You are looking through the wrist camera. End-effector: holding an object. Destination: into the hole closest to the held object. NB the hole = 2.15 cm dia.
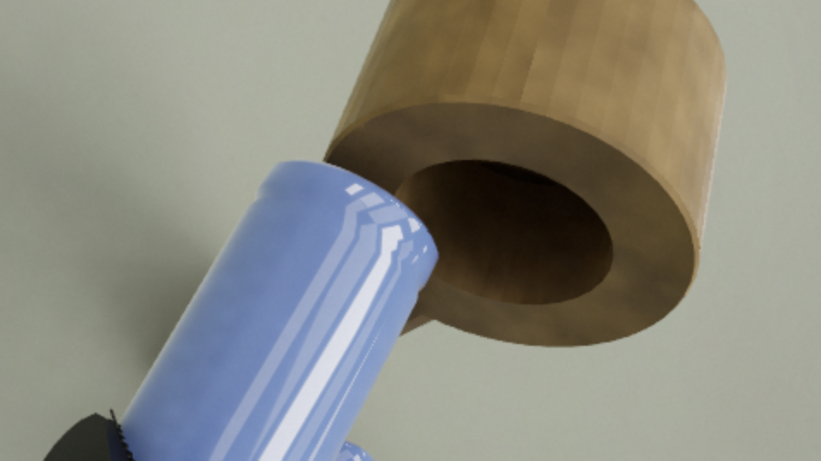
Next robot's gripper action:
Tilt the object's back end 9° right and 15° towards the camera, pivoting on its leading end. Move the object 14 mm right and 2 mm away from the camera. Then slide it straight in.

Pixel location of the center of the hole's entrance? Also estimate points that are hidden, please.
(499, 236)

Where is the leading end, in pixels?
(356, 208)

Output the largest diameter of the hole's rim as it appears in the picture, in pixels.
228

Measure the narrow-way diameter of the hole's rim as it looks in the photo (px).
135

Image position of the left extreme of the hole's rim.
(392, 200)

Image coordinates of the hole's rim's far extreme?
(474, 294)

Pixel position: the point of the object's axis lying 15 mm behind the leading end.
(280, 346)

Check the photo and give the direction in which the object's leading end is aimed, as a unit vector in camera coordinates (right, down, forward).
[0.46, -0.81, 0.36]

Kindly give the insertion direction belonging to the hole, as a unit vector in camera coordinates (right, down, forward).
[0.31, -0.73, 0.61]

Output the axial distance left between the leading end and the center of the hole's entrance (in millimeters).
4

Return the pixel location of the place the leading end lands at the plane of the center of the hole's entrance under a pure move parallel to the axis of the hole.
(367, 180)
